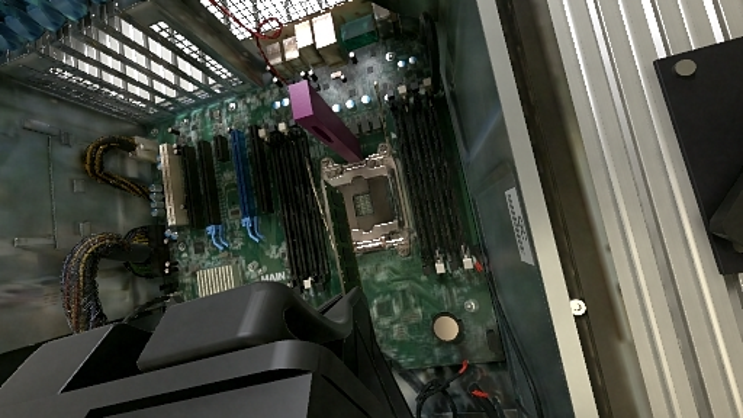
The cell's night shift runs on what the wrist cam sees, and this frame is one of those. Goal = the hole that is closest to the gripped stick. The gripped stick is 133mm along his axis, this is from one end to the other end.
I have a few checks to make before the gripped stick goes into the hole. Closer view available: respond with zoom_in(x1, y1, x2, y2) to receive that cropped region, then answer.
zoom_in(200, 50, 480, 330)
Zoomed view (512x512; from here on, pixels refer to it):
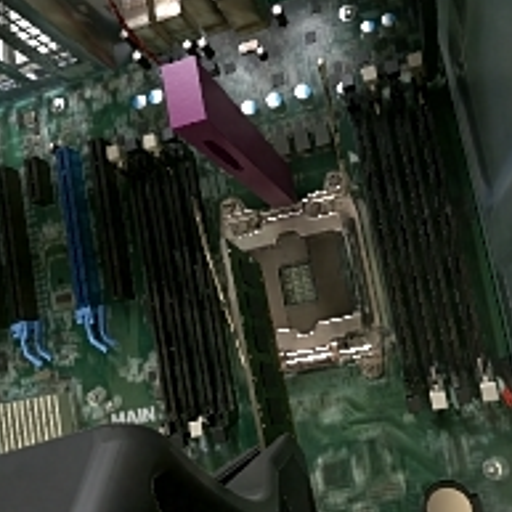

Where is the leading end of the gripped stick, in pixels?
(242, 252)

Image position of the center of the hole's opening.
(225, 157)

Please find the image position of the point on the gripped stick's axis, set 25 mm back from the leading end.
(256, 324)

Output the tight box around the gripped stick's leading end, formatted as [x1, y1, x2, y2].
[220, 236, 260, 265]

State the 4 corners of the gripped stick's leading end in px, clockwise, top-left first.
(220, 238), (224, 236), (260, 264), (257, 265)

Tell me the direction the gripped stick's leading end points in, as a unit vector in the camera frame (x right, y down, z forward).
[-0.22, -0.94, 0.27]

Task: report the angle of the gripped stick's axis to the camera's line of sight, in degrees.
68

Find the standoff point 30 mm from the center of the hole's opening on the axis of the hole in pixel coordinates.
(240, 239)

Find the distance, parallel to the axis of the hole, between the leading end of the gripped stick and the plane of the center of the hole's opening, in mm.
36 mm

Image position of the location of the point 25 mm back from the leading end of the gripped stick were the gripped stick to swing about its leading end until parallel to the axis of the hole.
(255, 326)

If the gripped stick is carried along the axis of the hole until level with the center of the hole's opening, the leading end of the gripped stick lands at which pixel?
(224, 150)

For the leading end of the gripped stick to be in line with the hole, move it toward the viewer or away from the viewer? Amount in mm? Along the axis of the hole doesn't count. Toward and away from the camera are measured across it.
Hard to tell from this view: probably between 2 mm away and 13 mm away. I'd look again from closer, or from another side.

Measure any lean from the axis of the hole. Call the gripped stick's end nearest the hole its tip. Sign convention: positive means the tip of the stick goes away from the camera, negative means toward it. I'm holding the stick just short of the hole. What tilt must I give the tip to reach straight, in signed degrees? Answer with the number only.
-10

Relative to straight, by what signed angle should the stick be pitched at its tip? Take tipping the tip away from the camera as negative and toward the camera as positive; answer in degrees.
+10°
